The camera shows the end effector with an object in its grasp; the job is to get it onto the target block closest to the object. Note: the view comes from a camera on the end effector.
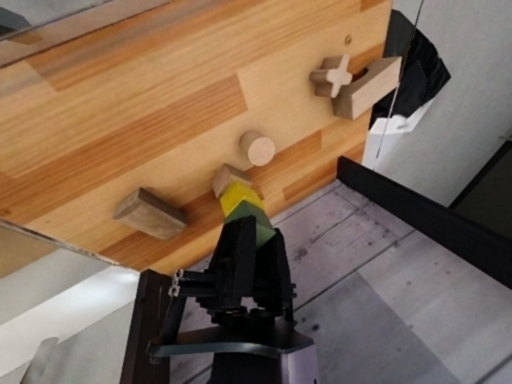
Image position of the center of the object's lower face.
(243, 215)
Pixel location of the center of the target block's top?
(246, 212)
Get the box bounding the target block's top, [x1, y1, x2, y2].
[225, 195, 265, 226]
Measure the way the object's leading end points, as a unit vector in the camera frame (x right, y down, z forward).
[-0.31, -0.58, 0.76]
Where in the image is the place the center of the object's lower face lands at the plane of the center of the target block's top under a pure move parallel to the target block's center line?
(242, 212)
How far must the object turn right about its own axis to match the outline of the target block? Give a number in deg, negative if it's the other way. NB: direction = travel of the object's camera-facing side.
-1
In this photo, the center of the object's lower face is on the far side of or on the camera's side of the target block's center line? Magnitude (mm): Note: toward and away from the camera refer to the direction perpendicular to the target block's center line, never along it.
2.6 mm to the camera's side
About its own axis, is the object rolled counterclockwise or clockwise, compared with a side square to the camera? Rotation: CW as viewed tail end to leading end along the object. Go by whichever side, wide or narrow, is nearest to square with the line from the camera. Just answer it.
counterclockwise
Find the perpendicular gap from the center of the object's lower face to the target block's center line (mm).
3.8
